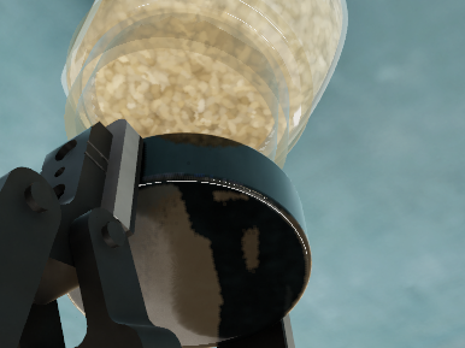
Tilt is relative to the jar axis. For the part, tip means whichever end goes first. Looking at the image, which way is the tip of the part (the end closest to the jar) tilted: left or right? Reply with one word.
left
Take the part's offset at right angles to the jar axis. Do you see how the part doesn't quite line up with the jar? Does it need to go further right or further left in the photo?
It needs to go further left.
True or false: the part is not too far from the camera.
False
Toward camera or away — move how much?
23.5 mm toward the camera.
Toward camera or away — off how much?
23.5 mm away from the camera.
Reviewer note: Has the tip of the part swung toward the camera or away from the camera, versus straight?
The tip has swung 2° away from the camera.
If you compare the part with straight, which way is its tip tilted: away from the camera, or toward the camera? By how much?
Away from the camera, 2 degrees
